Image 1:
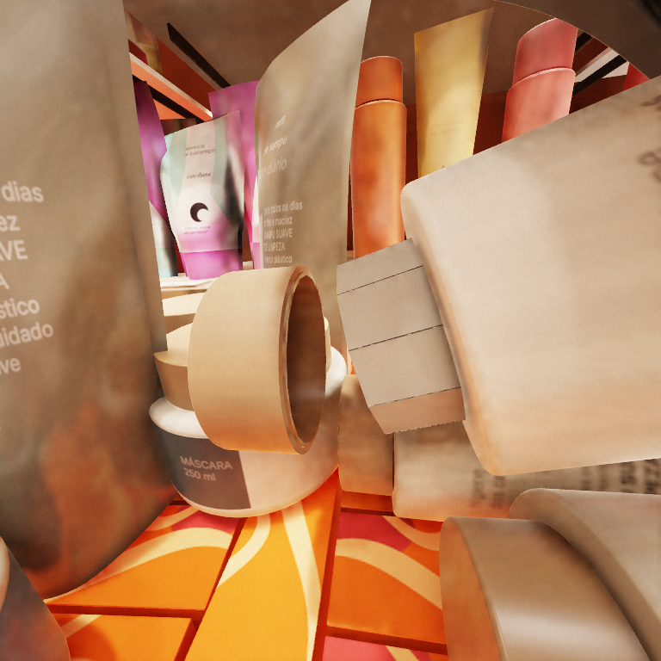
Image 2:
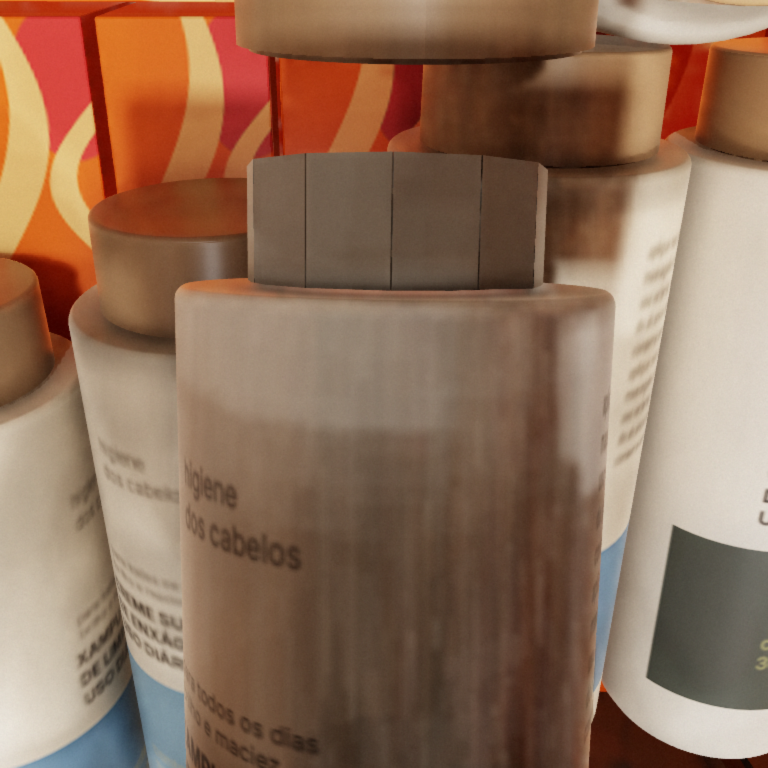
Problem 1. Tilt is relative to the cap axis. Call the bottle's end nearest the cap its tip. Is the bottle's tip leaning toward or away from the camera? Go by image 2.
It's leaning away from the camera.

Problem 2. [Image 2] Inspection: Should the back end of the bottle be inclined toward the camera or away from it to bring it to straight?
The back end should be inclined 16° away from the camera.

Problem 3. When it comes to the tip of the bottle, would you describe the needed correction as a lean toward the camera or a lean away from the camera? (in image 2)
Toward

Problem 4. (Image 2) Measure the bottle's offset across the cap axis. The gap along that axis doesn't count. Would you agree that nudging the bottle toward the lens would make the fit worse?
Yes

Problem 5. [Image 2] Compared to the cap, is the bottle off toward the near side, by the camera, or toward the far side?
Toward the near side, 4 mm.

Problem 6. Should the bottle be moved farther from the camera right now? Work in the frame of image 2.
Yes

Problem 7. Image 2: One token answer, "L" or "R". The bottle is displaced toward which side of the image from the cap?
L

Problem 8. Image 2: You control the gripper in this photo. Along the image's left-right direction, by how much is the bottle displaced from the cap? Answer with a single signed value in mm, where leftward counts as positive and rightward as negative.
+2 mm

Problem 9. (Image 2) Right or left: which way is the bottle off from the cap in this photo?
It's off to the left.
